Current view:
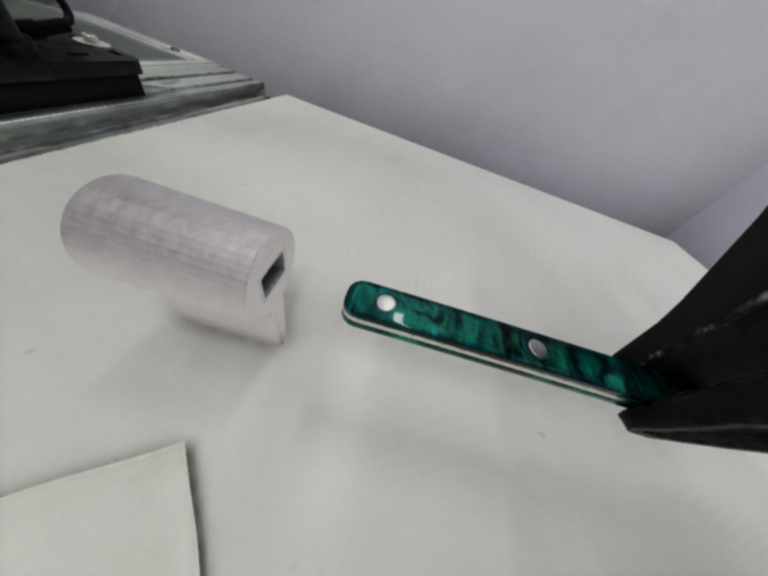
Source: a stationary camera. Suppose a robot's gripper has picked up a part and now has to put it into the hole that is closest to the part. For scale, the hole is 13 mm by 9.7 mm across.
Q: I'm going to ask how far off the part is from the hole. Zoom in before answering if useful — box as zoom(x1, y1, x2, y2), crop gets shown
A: zoom(130, 60, 480, 410)
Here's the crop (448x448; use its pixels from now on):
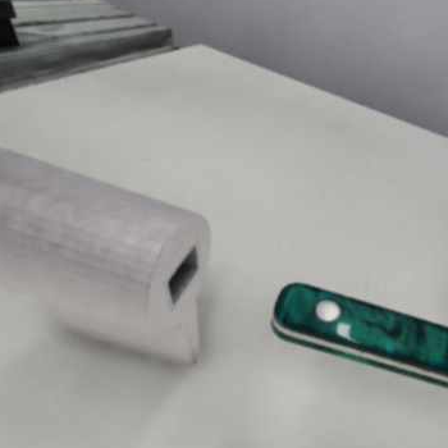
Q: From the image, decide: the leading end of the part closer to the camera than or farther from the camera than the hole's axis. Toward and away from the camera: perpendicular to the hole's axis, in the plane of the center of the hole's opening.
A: closer
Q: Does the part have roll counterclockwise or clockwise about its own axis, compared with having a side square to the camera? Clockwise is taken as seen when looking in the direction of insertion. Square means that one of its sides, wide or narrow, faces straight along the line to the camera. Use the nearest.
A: clockwise
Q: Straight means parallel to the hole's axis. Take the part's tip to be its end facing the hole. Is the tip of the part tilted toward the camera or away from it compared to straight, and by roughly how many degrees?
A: Away from the camera, 2.2°
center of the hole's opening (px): (184, 275)
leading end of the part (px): (275, 306)
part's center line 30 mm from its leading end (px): (397, 343)
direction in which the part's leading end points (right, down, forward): [-0.95, -0.29, -0.04]
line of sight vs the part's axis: 83.9 degrees
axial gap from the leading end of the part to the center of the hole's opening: 23 mm
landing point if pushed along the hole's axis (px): (175, 274)
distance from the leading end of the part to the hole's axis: 5 mm
